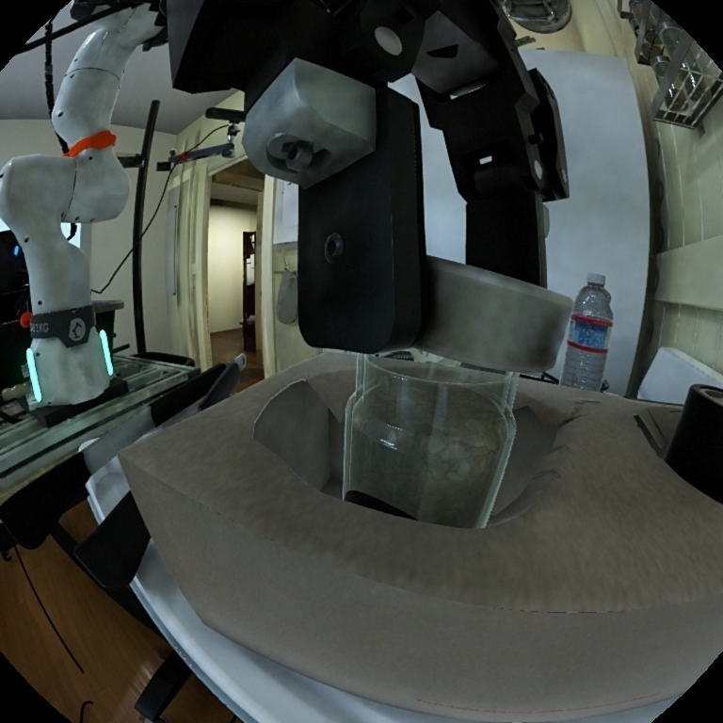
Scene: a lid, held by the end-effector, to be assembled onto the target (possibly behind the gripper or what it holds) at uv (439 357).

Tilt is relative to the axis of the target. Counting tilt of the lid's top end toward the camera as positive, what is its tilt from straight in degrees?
3°

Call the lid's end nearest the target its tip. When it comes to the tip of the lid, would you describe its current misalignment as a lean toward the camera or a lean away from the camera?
Away
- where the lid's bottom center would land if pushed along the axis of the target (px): (444, 369)
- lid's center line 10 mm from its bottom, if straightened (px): (454, 277)

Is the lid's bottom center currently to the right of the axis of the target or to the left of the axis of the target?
right

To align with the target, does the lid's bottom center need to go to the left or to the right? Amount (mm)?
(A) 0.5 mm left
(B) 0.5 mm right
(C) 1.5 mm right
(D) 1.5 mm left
D
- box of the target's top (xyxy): [357, 339, 518, 386]
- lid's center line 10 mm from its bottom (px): (461, 278)
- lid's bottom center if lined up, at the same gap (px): (443, 319)

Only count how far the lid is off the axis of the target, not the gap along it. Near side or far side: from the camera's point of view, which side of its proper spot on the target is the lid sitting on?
Near side

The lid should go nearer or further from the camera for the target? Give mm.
Further, 9.4 mm.

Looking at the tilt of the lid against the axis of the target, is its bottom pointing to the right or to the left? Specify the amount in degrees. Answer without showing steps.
left, 9°
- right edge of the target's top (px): (518, 367)
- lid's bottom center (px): (449, 326)
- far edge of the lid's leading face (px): (451, 310)
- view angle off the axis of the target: 76°
